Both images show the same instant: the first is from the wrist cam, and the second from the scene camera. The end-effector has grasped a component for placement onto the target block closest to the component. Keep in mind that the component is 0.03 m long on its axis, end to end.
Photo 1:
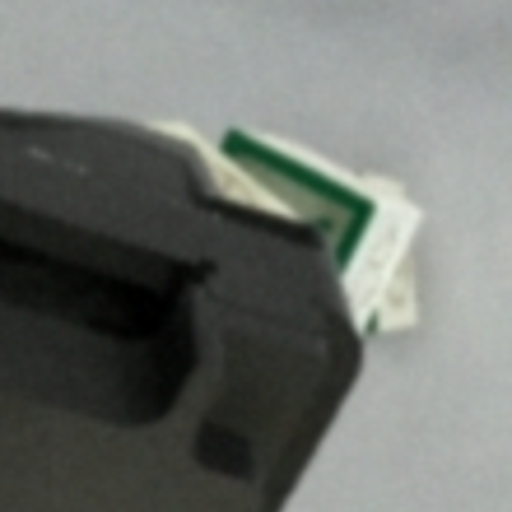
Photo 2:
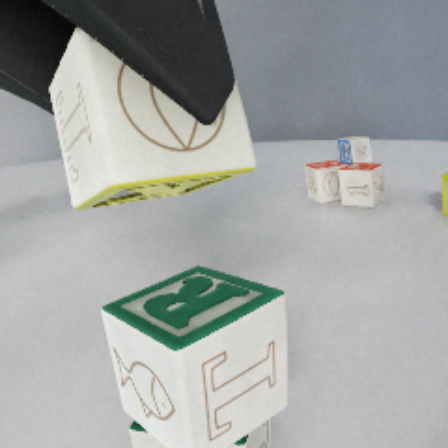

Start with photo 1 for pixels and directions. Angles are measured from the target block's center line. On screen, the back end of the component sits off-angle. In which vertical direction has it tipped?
Down
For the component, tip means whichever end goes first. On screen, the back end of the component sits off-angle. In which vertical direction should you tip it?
Up
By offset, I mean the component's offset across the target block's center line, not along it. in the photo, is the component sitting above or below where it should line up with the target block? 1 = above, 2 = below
2
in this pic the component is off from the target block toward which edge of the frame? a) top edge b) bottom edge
b
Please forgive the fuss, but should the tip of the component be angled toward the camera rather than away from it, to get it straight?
No
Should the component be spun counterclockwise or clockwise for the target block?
Counterclockwise
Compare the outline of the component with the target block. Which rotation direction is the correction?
Counterclockwise
